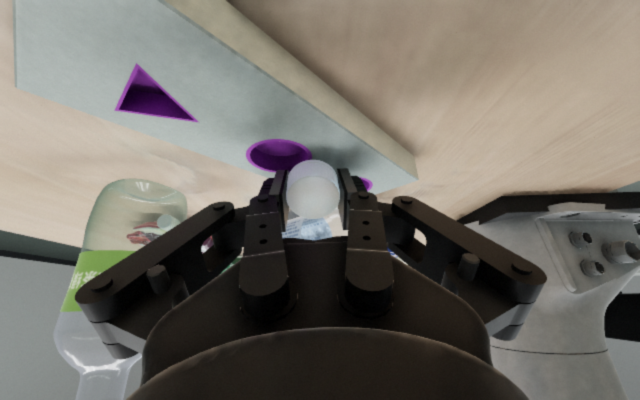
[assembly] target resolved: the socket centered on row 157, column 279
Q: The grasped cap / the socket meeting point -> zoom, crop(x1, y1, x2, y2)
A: crop(220, 70, 400, 250)
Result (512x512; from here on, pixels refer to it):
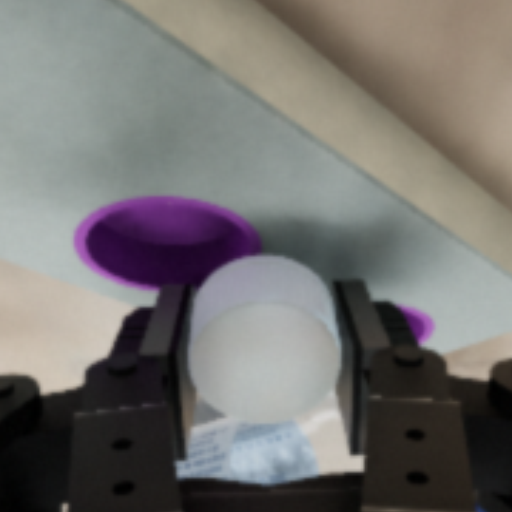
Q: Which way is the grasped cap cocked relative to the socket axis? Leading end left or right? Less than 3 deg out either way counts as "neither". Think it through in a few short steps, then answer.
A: Leading end at (263, 319)
10 mm back along its center line: (264, 344)
If it were straight, that would be at (265, 362)
The difference has a component of 1.9 px left
At about 4.84 px/mm, that's 1.9 / 4.84 = 0.4 mm
Its tail end leans asin(0.4 / 10) = 2° that way, so its leading end points right
So: neither
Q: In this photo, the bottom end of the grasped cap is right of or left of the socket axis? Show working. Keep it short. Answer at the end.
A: Leading end at (263, 319), socket at (169, 250)
Gap along the axis ≈ 8.8 mm
Pushed straight in, it lands at (262, 283)
Its miss has a component of 92.0 px right
Scale that way ≈ 4.81 px/mm
Offset = 92.0 / 4.81 = 19.1 mm
So: right
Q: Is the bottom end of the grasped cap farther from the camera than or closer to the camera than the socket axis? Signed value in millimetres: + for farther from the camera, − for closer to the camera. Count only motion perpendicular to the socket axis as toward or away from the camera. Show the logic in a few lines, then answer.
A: Leading end at (263, 319), socket at (169, 250)
Gap along the axis ≈ 8.8 mm
Pushed straight in, it lands at (262, 283)
Its miss has a component of 33.1 px farther from the camera
Scale that way ≈ 2.36 px/mm
Offset = 33.1 / 2.36 = 14.0 mm
So: 14.0
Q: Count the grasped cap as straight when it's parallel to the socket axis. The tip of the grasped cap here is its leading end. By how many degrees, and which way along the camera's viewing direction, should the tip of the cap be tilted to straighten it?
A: 34° toward the camera
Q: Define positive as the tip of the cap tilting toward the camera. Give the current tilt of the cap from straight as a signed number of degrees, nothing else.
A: -34
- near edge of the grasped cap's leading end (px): (267, 254)
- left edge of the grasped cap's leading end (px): (191, 318)
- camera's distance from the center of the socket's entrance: 14.8 cm
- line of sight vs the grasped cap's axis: 31 deg
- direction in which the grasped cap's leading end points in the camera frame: [-0.04, -0.57, 0.82]
